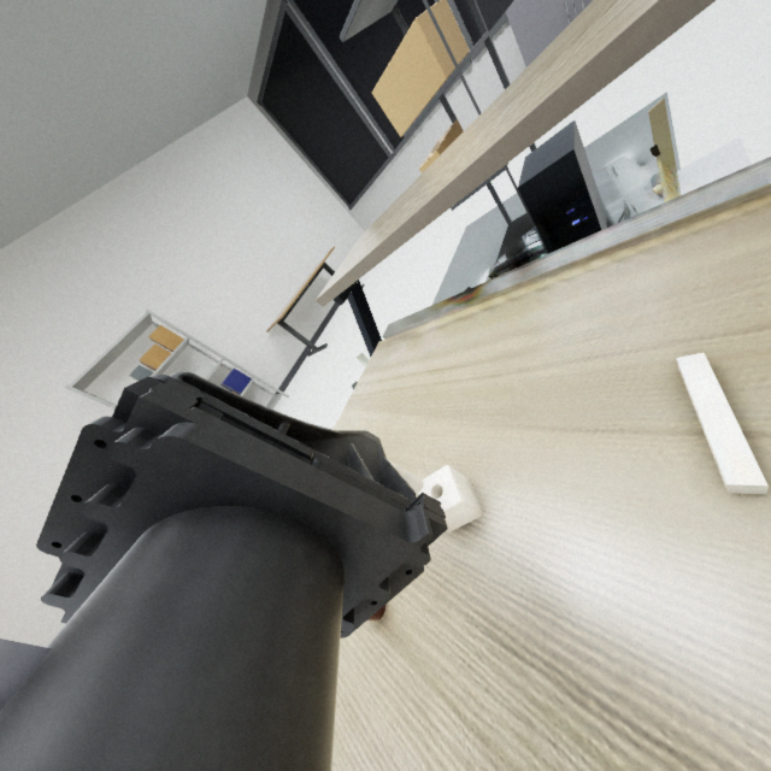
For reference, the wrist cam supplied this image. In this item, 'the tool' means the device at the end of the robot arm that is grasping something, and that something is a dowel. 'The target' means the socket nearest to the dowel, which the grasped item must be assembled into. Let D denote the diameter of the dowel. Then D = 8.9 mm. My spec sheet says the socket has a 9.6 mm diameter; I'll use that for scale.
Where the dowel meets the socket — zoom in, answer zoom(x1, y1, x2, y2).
zoom(360, 420, 490, 550)
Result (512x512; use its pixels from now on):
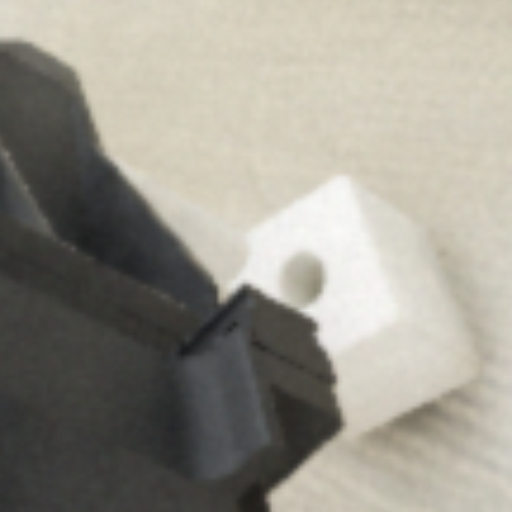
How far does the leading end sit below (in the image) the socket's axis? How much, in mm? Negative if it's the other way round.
2.8
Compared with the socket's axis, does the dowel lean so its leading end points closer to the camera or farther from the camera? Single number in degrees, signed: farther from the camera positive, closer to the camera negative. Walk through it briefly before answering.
Leading end at [233, 258]
10 mm back along its center line: [188, 232]
If it were straight, that would be at [196, 236]
The difference has a component of 10.4 px farther from the camera
At about 4.25 px/mm, that's 10.4 / 4.25 = 2.4 mm
Its rear end leans asin(2.4 / 10) = 14° that way, so its leading end points closer to the camera
Answer: -14
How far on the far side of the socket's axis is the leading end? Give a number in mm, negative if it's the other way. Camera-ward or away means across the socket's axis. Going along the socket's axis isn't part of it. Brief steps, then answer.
Leading end at [233, 258], socket at [299, 278]
Gap along the axis ≈ 13.5 mm
Pushed straight in, it lands at [281, 286]
Its miss has a component of 13.6 px farther from the camera
Scale that way ≈ 4.54 px/mm
Offset = 13.6 / 4.54 = 3.0 mm
Answer: 3.0
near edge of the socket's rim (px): [320, 290]
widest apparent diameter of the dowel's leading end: 54 px
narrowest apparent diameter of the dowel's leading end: 28 px
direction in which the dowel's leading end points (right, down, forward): [0.80, 0.54, 0.26]
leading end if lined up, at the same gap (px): [252, 250]
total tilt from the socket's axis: 14°
